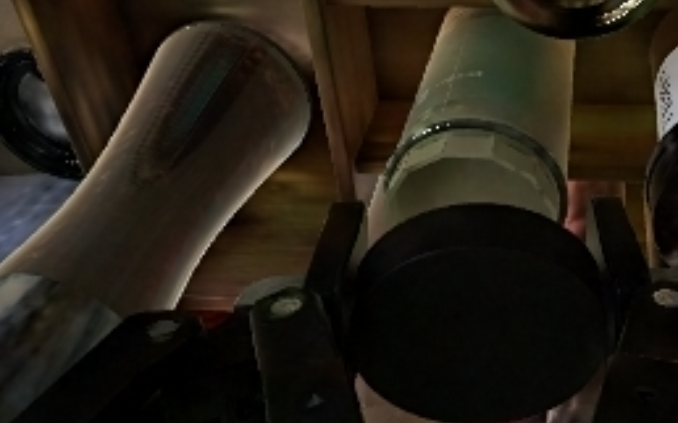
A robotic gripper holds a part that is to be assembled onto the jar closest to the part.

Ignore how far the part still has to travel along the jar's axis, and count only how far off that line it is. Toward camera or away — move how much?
14.0 mm away from the camera.
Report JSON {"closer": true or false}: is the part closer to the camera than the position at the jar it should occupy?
{"closer": true}
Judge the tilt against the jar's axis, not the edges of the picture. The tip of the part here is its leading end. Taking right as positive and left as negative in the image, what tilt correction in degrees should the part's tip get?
8°
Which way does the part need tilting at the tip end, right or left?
Right
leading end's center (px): (477, 299)
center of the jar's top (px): (469, 223)
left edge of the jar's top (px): (382, 207)
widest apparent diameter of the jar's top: 173 px
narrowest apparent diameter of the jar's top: 133 px
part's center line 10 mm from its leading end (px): (478, 337)
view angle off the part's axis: 45°
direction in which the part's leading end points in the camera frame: [-0.01, -0.59, 0.81]
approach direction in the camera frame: [0.13, -0.57, 0.81]
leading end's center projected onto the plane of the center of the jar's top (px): (498, 183)
